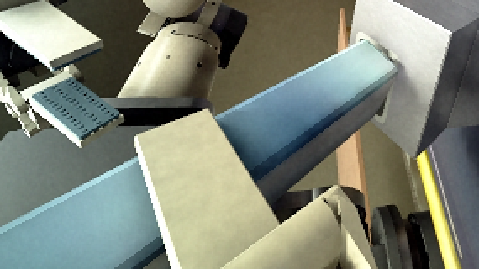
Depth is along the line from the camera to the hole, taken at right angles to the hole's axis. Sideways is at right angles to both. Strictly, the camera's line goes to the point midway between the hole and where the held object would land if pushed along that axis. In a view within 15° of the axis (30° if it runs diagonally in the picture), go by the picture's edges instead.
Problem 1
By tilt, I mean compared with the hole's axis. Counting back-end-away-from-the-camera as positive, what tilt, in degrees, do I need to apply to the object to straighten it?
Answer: 4 degrees
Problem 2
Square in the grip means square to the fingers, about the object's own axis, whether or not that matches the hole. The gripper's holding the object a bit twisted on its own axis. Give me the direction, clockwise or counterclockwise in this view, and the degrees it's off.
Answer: Clockwise, 12°
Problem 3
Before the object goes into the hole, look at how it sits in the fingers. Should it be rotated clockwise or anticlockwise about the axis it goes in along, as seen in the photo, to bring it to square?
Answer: It should be rotated anticlockwise.
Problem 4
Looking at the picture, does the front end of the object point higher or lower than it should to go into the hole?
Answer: higher
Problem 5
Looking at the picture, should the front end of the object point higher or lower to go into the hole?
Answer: lower
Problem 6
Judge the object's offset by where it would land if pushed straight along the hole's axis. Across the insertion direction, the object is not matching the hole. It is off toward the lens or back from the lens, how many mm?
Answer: Toward the lens, 6 mm.
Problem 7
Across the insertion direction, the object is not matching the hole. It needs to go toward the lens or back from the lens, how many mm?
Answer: Back from the lens, 6 mm.
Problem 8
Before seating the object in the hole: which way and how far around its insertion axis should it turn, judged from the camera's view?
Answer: counterclockwise 13°
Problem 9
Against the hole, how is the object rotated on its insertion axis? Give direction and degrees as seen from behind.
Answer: Clockwise 13°
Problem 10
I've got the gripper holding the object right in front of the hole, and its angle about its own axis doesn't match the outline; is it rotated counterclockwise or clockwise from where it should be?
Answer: It's rotated 13° clockwise from where it should be.
